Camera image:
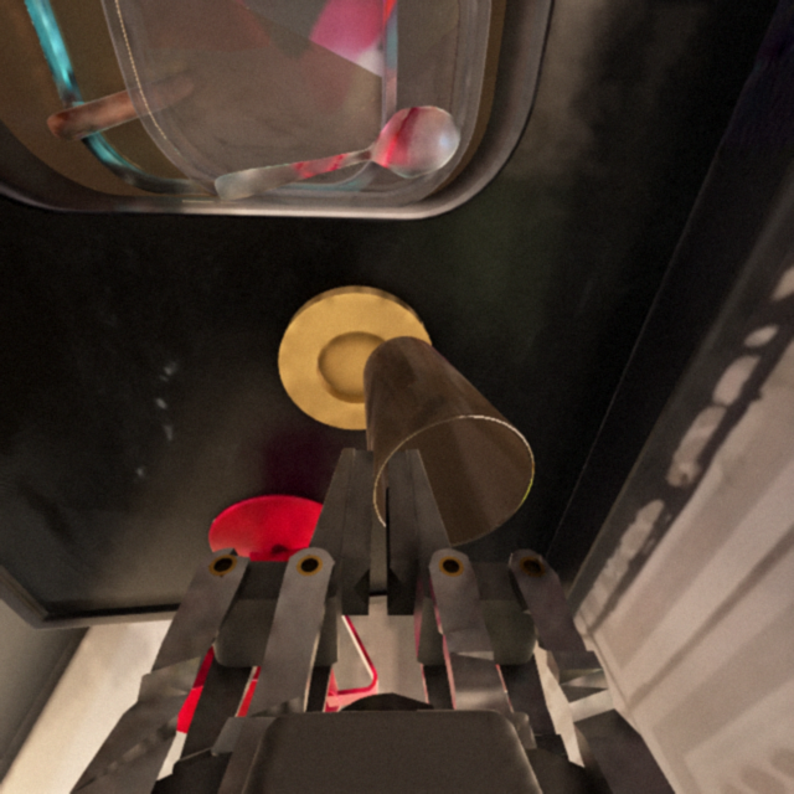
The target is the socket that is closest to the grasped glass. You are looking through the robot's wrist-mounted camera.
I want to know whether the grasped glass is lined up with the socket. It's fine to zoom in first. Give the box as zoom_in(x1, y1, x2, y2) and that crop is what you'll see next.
zoom_in(260, 250, 580, 570)
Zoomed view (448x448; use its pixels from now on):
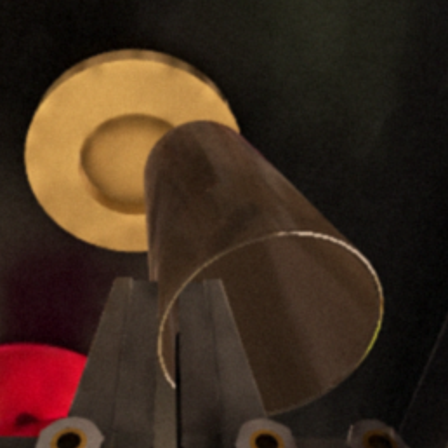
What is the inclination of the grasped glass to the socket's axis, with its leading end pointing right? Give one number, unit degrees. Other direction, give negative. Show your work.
Leading end at (198, 172)
50 mm back along its center line: (222, 224)
If it were straight, that would be at (212, 237)
The difference has a component of 11.0 px right
At about 2.62 px/mm, that's 11.0 / 2.62 = 4.2 mm
Its back end leans asin(4.2 / 50) = 5° that way, so its leading end points left
So: -5
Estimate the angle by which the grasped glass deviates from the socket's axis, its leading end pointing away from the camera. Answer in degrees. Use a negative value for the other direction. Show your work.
Leading end at (198, 172)
50 mm back along its center line: (222, 224)
If it were straight, that would be at (212, 237)
The difference has a component of 11.0 px closer to the camera
At about 2.11 px/mm, that's 11.0 / 2.11 = 5.2 mm
Its back end leans asin(5.2 / 50) = 6° that way, so its leading end points farther from the camera
So: 6
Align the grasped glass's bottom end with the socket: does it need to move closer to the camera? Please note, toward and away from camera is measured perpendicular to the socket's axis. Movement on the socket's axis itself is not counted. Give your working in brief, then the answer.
Leading end at (198, 172), socket at (136, 167)
Gap along the axis ≈ 4.8 mm
Pushed straight in, it lands at (197, 167)
Its miss has a component of 6.6 px farther from the camera
Scale that way ≈ 1.87 px/mm
Offset = 6.6 / 1.87 = 3.5 mm
So: Yes
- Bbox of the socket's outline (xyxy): [77, 113, 194, 214]
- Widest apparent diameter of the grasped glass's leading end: 109 px
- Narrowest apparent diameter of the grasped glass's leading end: 99 px
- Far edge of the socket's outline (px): (143, 214)
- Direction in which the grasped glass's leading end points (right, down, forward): [-0.17, -0.45, 0.88]
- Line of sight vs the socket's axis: 29°
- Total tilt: 8°
